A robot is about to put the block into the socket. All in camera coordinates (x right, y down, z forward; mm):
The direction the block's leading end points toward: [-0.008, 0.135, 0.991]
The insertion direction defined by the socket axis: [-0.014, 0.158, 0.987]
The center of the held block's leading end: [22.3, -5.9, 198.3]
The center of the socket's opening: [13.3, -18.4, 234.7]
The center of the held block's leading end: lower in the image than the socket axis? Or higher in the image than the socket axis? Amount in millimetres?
lower, 18.1 mm
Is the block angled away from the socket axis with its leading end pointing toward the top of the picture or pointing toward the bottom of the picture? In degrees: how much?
up, 1°
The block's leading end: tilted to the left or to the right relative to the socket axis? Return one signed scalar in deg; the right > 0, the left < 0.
0
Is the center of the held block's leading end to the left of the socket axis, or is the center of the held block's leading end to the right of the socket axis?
right
